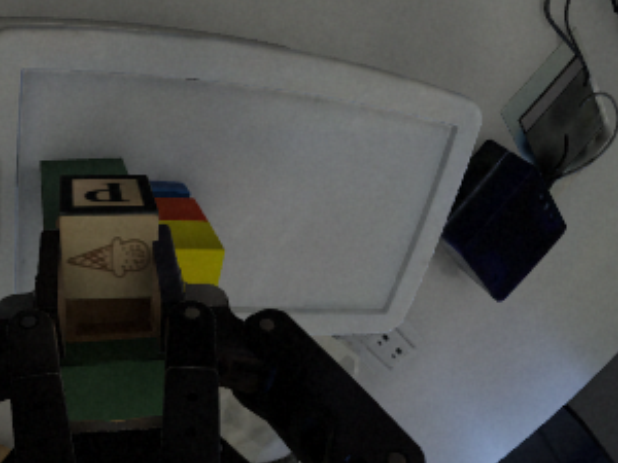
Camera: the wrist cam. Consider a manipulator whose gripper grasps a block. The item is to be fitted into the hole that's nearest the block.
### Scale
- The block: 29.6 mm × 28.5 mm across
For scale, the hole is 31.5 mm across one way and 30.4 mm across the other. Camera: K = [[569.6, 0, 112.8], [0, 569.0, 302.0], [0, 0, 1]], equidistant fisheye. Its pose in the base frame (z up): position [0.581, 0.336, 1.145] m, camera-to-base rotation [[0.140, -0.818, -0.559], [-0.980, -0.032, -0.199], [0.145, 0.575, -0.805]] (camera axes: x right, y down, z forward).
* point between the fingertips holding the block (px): (106, 251)
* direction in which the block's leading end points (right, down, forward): [-0.02, 0.81, 0.58]

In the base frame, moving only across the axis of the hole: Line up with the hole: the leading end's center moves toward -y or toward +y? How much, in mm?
-y, 4.0 mm

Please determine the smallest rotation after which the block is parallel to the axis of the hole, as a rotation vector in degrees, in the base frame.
[0, 0, 0]
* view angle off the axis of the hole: 54.3°
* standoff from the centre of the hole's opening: 13.0 mm

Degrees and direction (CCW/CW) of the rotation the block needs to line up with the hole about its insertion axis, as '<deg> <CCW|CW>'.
3.7 CCW

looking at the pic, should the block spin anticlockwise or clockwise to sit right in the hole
anticlockwise
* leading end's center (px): (105, 275)

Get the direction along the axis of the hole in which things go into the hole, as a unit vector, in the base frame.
[-0.99, -0.12, 0.00]
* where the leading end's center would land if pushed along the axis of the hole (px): (105, 306)

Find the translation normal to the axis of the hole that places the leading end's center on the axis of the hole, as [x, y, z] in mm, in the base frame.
[0.5, -4.0, 0.4]

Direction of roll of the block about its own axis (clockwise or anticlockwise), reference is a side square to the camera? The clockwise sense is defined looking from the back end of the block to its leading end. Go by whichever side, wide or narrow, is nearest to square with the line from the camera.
anticlockwise
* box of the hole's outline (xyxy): [69, 280, 169, 336]
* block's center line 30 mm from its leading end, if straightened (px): (107, 194)
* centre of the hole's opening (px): (116, 306)
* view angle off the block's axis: 57.0°

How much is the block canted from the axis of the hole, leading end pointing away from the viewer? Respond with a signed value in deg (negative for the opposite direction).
0.4

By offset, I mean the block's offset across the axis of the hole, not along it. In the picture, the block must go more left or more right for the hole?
More right
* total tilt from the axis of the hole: 0.4°
